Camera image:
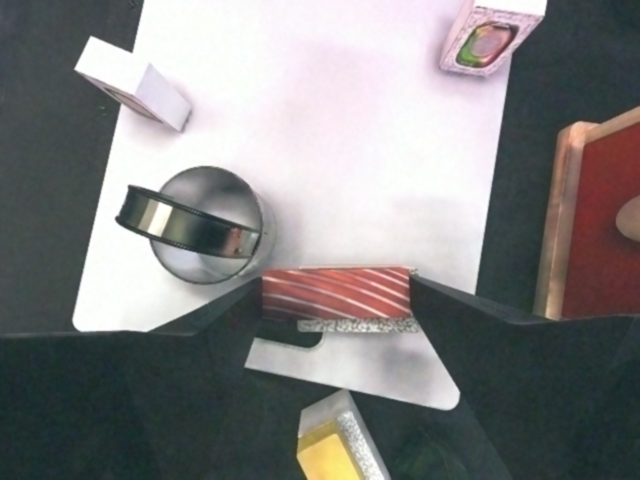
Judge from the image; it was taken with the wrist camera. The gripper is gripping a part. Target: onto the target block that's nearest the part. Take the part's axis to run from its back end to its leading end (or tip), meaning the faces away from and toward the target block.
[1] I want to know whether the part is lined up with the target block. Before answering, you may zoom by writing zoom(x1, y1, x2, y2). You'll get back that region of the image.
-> zoom(140, 110, 490, 460)
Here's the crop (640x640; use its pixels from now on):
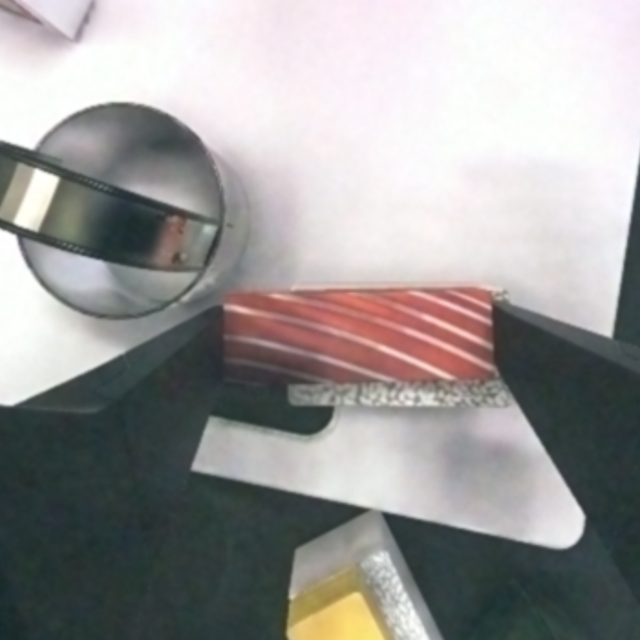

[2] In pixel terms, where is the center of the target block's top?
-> (398, 347)

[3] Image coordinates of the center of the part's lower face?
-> (356, 329)

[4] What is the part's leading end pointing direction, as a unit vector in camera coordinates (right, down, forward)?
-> [-0.05, 0.05, 1.00]

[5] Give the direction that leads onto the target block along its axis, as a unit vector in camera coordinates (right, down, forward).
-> [0.03, 0.04, 1.00]

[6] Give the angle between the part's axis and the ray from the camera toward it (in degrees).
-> 13

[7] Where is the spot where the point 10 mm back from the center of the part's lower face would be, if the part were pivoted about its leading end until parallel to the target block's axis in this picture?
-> (357, 336)

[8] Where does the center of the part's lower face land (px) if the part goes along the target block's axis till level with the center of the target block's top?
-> (355, 325)

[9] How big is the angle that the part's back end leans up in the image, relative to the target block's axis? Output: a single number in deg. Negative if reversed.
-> 0

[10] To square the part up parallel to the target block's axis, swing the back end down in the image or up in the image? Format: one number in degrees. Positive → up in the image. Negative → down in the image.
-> 0

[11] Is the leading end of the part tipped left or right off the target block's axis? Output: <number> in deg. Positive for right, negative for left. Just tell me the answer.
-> -4

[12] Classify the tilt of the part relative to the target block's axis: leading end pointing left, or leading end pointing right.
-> left

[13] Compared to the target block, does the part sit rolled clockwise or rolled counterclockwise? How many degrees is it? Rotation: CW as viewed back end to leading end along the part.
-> 1° counterclockwise

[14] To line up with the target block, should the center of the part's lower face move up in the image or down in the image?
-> down
